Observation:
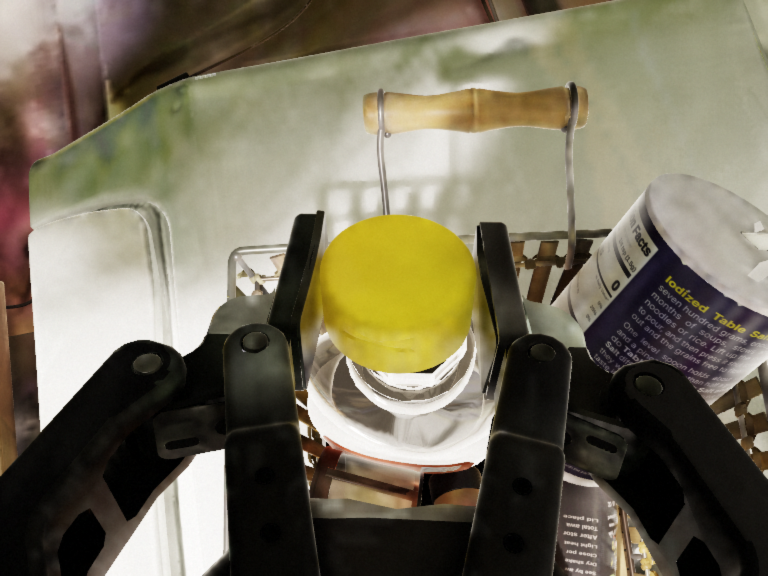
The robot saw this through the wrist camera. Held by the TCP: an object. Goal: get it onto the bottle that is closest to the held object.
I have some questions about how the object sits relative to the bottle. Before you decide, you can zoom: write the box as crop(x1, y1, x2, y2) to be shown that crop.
crop(280, 180, 550, 450)
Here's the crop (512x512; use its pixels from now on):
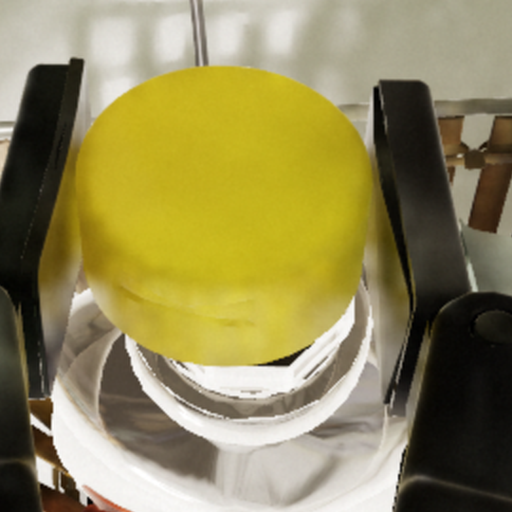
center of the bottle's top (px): (251, 274)
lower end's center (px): (222, 252)
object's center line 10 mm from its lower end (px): (223, 198)
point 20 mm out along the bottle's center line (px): (256, 235)
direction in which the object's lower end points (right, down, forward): [0.00, 0.66, 0.76]

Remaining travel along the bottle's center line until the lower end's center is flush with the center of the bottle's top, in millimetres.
Unclear when looking along the axis: probably 5 to 23 mm. A look from the side would settle it.
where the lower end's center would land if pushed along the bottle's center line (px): (221, 273)
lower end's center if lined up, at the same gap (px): (254, 253)

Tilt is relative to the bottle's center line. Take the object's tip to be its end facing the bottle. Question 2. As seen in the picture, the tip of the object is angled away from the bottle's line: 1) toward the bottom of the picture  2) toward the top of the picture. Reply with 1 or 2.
1

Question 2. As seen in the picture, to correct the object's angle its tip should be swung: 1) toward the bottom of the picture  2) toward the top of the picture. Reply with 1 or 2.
2

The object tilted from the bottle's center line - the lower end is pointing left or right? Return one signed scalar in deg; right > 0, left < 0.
0
